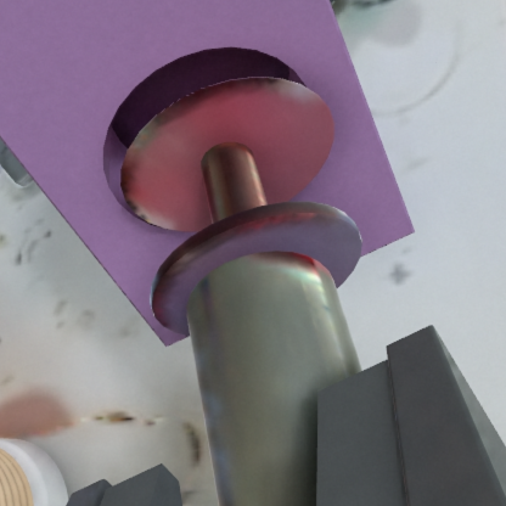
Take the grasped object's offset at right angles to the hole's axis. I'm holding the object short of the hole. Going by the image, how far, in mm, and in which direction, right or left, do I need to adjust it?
2.2 mm, left
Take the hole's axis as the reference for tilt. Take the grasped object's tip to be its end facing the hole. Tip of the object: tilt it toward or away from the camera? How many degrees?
Away, 16°
